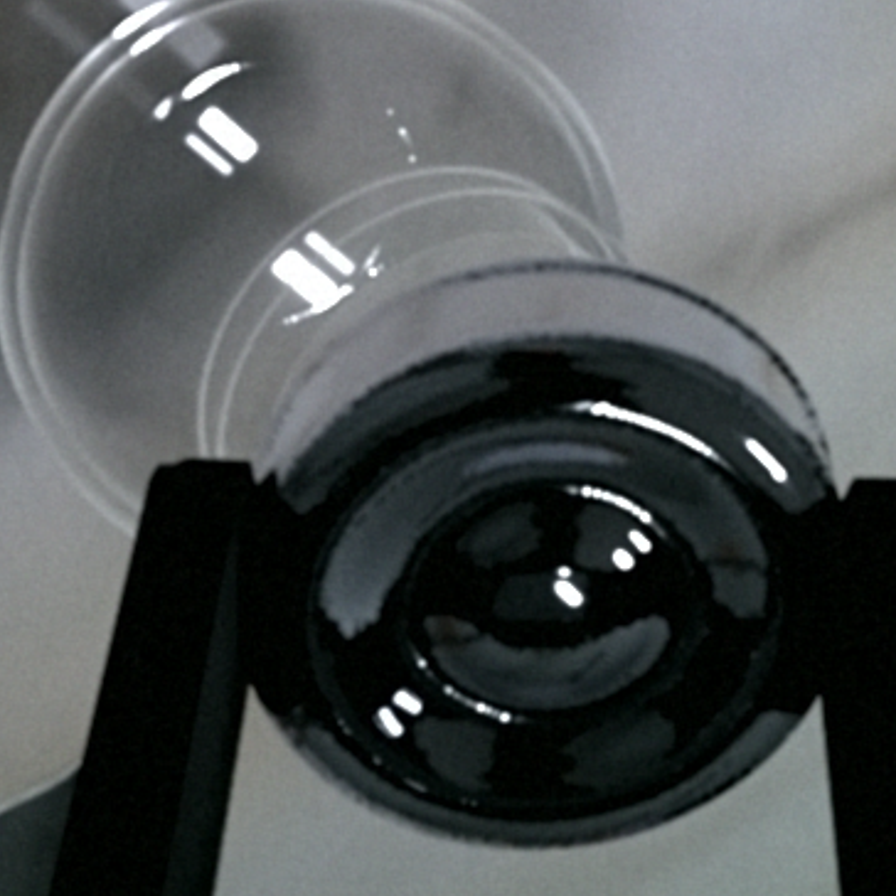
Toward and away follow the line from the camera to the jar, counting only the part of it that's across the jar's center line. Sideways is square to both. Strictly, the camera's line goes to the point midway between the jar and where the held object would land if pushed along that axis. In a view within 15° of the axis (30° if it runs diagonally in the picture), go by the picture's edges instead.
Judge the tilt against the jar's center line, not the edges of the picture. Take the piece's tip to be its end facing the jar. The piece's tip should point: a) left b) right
a
